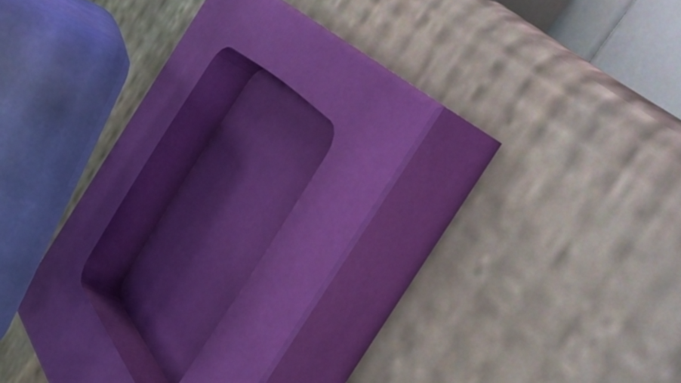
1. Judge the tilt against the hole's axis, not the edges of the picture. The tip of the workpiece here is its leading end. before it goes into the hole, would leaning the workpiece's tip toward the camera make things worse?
yes
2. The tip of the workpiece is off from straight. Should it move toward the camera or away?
away
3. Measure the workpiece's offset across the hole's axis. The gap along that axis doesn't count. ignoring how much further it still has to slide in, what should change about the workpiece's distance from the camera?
make it closer
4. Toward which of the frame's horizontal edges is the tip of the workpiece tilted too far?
Toward the top edge
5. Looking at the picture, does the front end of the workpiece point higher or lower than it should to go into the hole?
higher
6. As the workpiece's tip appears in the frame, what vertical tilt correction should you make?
Tip tilted down
